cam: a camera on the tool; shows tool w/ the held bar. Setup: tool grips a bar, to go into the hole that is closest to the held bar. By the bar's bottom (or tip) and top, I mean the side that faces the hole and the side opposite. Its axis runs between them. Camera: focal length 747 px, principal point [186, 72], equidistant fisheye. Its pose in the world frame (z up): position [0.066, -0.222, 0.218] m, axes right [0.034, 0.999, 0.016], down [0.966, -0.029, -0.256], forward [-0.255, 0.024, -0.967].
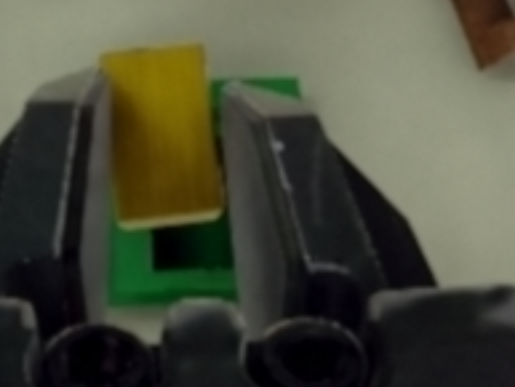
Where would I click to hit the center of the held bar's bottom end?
[160, 146]

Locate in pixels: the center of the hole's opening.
[194, 196]

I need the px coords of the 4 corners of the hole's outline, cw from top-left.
[144, 123], [238, 120], [245, 269], [148, 272]

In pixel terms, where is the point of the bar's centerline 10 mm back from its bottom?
[160, 135]

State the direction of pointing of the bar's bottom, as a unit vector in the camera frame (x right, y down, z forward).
[-0.03, 0.27, 0.96]

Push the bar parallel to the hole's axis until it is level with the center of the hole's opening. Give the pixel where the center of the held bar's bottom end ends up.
[162, 159]

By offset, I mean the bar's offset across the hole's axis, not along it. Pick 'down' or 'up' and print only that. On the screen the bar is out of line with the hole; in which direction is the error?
up

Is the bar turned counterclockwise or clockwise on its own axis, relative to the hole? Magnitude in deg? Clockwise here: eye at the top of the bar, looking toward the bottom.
5.1 deg counterclockwise

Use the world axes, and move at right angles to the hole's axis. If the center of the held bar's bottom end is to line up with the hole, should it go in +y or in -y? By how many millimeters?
5.7 mm +y

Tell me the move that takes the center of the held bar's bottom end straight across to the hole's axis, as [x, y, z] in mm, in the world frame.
[7.0, 5.7, 0.0]

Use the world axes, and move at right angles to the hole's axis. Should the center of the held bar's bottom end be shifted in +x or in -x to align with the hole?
+x

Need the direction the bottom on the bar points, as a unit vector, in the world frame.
[0.01, -0.02, -1.00]

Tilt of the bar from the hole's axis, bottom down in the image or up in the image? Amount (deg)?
0.6 deg down

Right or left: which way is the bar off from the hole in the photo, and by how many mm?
Left, 5.9 mm

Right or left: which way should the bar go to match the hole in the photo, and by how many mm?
Right, 5.9 mm

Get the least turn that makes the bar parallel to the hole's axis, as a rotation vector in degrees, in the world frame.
[1, 1, 0]
